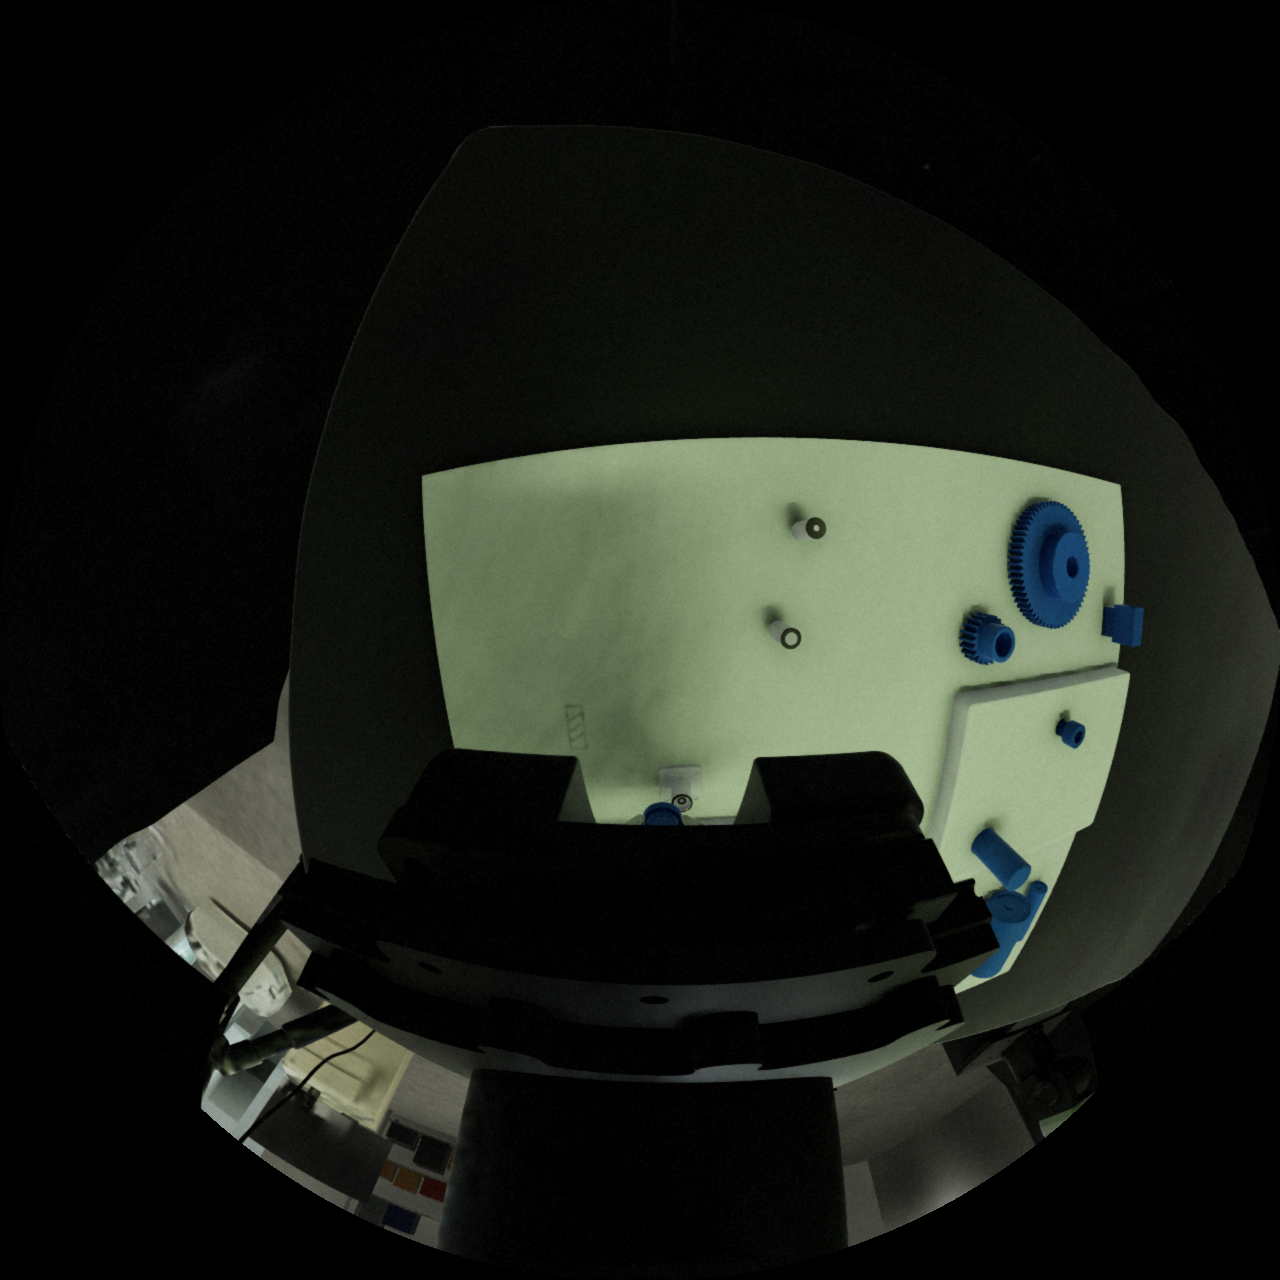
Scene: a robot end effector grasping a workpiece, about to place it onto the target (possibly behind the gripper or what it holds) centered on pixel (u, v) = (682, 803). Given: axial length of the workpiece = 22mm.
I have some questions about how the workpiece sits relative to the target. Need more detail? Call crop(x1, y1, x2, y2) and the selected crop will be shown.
crop(610, 760, 720, 870)
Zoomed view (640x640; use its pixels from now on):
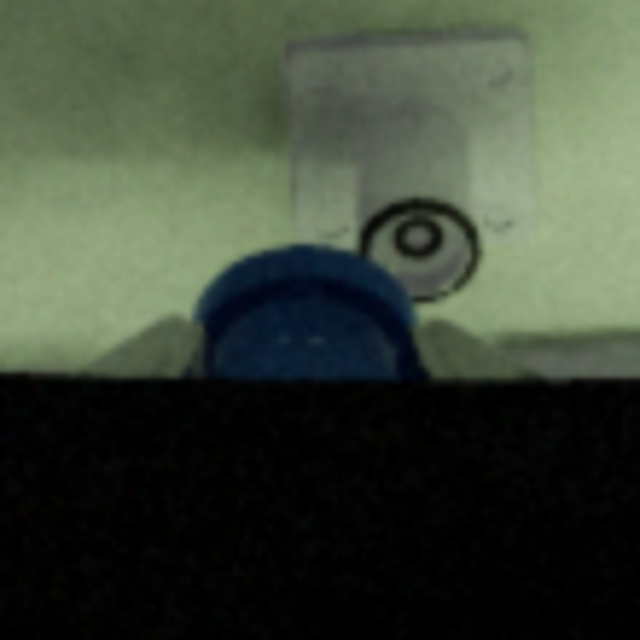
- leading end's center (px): x=304, y=326
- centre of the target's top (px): x=419, y=255
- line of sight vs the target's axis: 31.5°
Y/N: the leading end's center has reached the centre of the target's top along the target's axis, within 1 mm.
no
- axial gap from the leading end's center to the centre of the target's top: 0.88 cm
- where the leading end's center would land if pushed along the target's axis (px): x=305, y=257
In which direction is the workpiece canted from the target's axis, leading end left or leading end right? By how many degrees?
0.2° right
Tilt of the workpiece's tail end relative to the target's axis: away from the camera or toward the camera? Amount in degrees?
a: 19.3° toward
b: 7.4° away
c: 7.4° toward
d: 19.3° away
b
